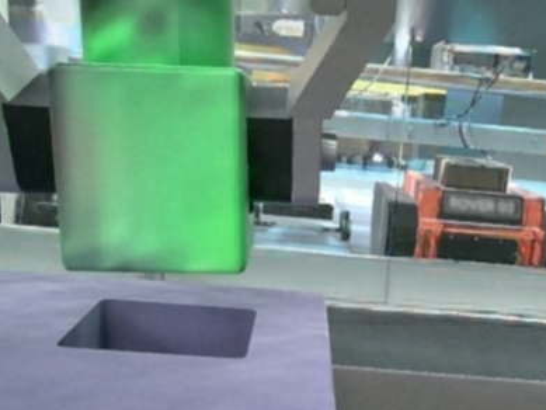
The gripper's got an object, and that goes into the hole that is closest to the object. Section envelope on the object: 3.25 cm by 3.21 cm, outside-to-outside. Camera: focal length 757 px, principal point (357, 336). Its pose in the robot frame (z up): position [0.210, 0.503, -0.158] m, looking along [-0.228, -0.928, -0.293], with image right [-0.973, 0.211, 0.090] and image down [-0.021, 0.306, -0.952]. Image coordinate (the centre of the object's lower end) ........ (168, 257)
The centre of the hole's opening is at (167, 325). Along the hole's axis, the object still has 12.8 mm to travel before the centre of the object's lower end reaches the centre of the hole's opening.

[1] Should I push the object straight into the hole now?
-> Not yet. Swing the object's back end 3 deg to the right, pivoting on its bottom. Shift the object 3.5 mm toward the viewer. Then guide it straight in.

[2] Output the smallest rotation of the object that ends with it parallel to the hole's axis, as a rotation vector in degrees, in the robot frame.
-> [-1, -3, 0]

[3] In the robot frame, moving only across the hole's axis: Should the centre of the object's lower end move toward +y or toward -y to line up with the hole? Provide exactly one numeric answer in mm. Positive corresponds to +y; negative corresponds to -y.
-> 3.5

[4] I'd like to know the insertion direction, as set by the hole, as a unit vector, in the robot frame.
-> [0.00, 0.00, -1.00]
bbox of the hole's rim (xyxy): [52, 298, 257, 359]
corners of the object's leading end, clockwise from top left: (59, 273), (104, 242), (255, 245), (245, 276)
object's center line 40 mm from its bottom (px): (159, 38)
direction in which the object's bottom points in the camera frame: [-0.03, 0.96, 0.28]
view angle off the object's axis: 80 deg
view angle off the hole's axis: 73 deg
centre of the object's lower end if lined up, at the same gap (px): (168, 261)
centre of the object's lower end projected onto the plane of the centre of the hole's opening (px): (167, 320)
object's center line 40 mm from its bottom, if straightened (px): (172, 39)
